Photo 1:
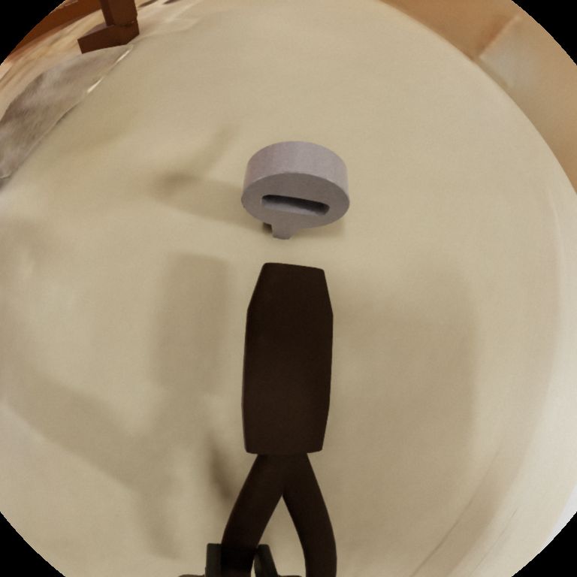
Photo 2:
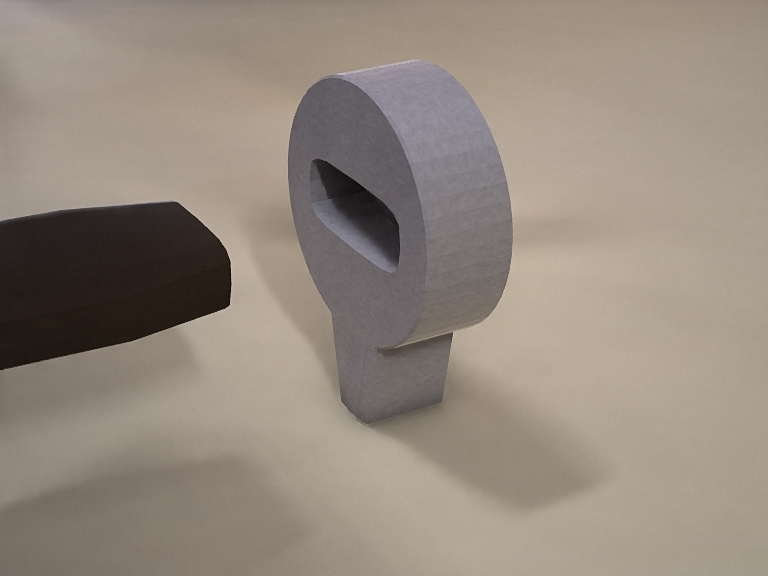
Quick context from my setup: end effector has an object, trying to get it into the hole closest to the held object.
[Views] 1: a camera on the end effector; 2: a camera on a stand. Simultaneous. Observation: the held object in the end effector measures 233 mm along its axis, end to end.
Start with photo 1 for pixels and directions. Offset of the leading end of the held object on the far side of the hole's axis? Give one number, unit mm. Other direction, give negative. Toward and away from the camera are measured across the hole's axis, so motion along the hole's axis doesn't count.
0.6
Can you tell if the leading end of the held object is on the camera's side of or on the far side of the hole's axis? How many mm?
0.6 mm to the far side
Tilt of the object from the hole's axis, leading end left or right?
left
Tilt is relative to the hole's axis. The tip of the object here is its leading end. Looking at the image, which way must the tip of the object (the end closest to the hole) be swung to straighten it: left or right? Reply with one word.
right
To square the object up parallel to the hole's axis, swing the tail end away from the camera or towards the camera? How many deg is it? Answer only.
1° away
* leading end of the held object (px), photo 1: (292, 268)
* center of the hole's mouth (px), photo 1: (295, 205)
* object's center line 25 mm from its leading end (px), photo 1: (291, 323)
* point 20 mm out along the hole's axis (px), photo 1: (293, 242)
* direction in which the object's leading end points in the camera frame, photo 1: [0.02, -0.97, 0.24]
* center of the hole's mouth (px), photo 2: (353, 214)
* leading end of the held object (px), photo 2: (199, 252)
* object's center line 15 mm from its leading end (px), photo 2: (125, 268)
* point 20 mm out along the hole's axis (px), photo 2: (261, 235)
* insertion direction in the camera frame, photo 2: [0.86, -0.22, 0.47]
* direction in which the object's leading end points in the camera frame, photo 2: [0.84, -0.20, 0.50]
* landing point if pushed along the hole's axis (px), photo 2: (353, 217)
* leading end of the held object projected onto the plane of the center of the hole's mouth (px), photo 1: (295, 206)
